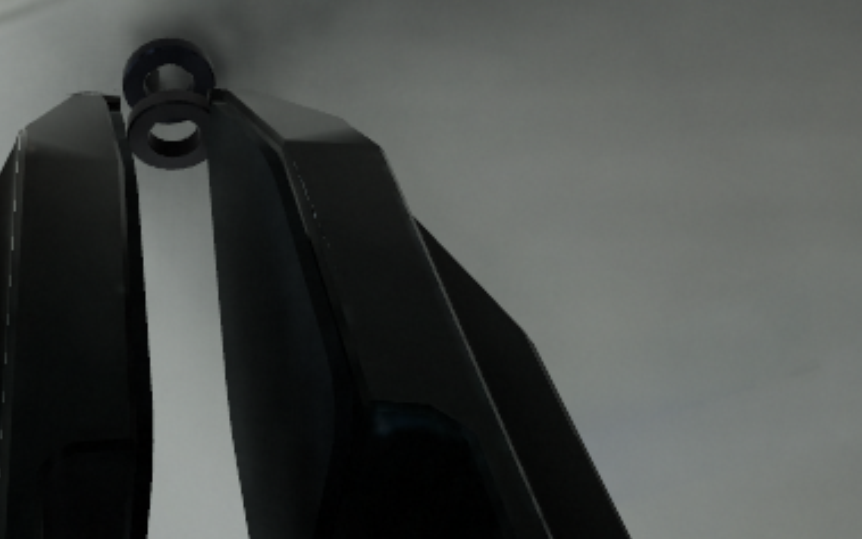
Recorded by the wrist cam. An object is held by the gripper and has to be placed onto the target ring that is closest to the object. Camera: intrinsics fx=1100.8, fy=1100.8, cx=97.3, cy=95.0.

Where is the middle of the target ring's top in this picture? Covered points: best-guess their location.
[168, 87]
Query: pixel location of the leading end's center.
[173, 123]
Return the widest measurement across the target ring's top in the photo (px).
93 px
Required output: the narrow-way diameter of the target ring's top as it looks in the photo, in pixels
78 px
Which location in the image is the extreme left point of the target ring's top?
[122, 92]
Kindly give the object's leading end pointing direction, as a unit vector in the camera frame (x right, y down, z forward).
[-0.01, -0.66, 0.75]
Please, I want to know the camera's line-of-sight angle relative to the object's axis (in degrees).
43 degrees
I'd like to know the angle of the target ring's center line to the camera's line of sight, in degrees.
32 degrees
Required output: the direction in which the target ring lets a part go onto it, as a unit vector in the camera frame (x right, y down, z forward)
[0.00, -0.53, 0.85]
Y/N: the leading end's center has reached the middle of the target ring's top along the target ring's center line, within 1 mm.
no
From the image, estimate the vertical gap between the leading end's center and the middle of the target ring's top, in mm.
3.5 mm
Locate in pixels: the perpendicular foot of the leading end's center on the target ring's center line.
[171, 105]
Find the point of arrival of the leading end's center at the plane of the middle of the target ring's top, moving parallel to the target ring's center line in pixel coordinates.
[171, 104]
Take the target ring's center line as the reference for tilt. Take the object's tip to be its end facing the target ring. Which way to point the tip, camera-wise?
Away from the camera.
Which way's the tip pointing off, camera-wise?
Toward the camera.
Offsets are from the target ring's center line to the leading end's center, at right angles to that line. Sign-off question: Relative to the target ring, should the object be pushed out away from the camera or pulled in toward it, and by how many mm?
In toward the camera, 2.1 mm
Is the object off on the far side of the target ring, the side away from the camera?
Yes
